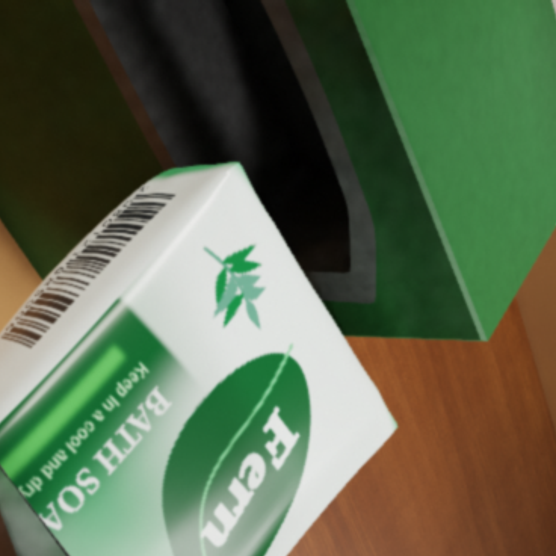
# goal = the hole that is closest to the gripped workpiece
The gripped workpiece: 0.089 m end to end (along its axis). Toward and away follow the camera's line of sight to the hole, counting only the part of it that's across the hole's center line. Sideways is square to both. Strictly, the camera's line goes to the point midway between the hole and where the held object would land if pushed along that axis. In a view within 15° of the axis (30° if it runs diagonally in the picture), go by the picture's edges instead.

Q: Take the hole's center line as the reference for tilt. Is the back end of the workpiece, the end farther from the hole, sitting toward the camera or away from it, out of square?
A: Away from it
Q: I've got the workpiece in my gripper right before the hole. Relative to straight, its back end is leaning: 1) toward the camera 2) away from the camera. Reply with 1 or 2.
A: 2
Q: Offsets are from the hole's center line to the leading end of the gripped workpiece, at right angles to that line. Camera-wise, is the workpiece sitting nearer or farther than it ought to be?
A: farther
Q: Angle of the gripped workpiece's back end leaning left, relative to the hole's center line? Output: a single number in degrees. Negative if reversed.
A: 1
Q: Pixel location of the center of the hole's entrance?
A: (226, 119)
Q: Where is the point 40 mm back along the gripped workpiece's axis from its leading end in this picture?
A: (115, 492)
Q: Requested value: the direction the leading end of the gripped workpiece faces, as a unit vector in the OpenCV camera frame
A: [0.65, -0.72, 0.23]
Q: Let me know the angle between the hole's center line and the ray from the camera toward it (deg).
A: 48°
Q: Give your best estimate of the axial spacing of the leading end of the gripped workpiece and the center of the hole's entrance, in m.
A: 0.0073 m
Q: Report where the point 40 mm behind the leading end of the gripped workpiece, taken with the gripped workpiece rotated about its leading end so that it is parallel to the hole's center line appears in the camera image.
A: (136, 490)
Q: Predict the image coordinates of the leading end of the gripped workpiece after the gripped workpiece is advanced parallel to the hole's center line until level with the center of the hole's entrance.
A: (311, 265)
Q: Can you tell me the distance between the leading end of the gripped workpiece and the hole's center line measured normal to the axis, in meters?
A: 0.0268 m
